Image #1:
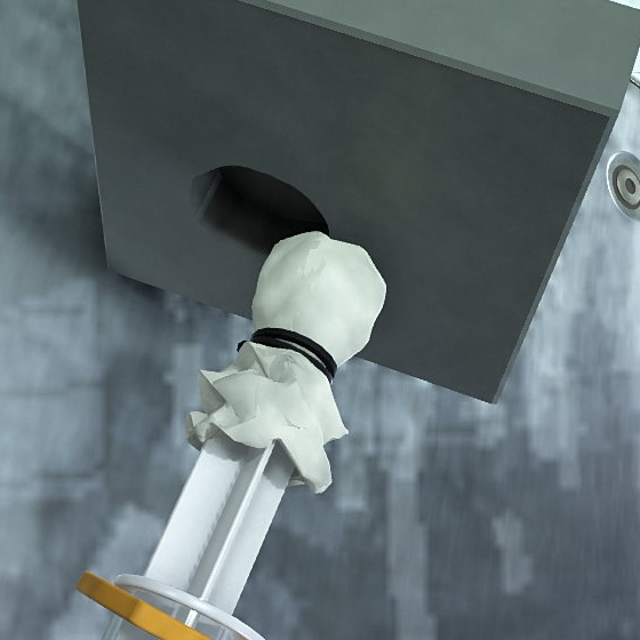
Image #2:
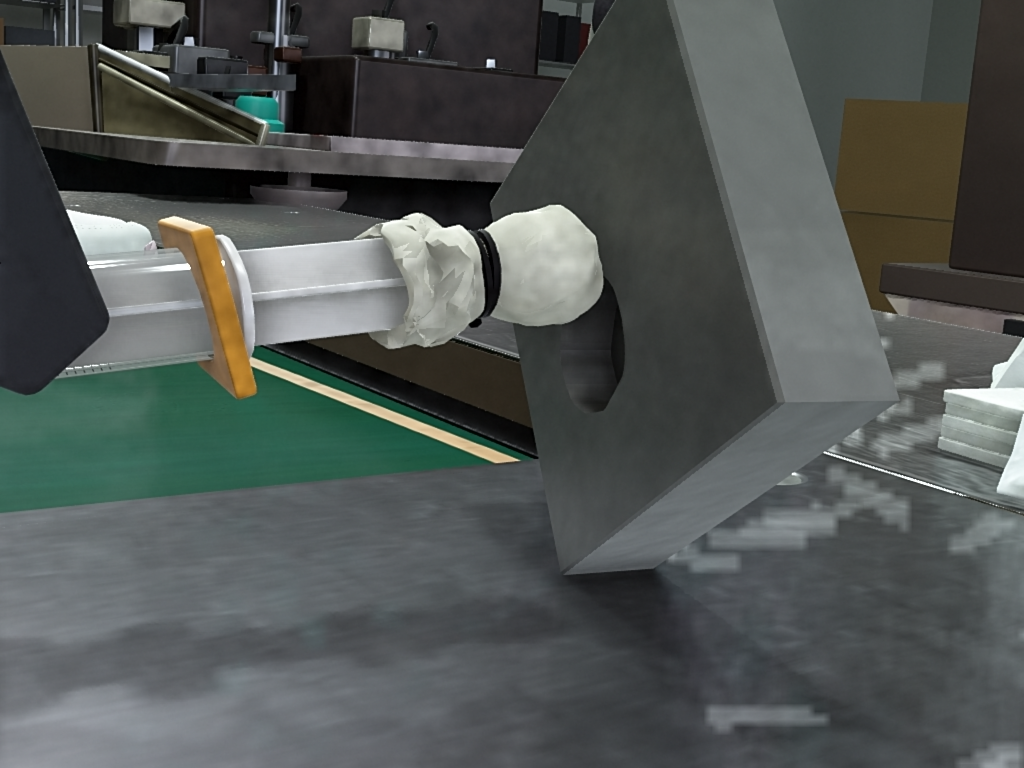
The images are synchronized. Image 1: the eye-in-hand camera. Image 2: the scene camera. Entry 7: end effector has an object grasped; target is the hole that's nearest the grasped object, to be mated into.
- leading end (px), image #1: [341, 251]
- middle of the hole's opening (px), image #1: [259, 219]
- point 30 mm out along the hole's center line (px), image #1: [187, 368]
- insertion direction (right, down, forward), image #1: [0.34, -0.79, 0.51]
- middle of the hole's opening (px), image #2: [590, 344]
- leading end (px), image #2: [591, 263]
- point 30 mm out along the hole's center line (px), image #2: [425, 343]
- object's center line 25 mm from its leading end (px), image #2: [449, 278]
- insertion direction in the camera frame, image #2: [0.92, -0.01, 0.39]
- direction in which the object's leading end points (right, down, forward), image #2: [0.90, -0.13, 0.41]
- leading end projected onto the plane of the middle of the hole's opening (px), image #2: [620, 264]
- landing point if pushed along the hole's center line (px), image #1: [352, 225]
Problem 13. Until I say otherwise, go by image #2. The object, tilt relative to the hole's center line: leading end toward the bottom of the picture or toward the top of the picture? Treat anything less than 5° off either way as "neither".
up
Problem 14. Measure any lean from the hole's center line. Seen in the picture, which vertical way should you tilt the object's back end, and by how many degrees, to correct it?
Up, 7°
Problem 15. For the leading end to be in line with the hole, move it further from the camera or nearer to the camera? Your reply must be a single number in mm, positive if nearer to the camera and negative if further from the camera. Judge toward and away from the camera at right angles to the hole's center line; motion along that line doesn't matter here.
-10
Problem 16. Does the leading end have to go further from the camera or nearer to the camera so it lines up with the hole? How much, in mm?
10 mm further
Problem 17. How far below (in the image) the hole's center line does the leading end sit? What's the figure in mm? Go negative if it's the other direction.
-13
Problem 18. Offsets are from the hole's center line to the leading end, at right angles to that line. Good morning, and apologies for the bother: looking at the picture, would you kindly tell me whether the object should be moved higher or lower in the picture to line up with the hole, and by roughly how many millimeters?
Lower, by 13 mm
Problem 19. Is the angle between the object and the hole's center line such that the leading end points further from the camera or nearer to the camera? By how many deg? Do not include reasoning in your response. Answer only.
2° further
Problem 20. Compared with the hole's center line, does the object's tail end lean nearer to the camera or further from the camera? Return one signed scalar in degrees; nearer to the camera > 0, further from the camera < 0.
2
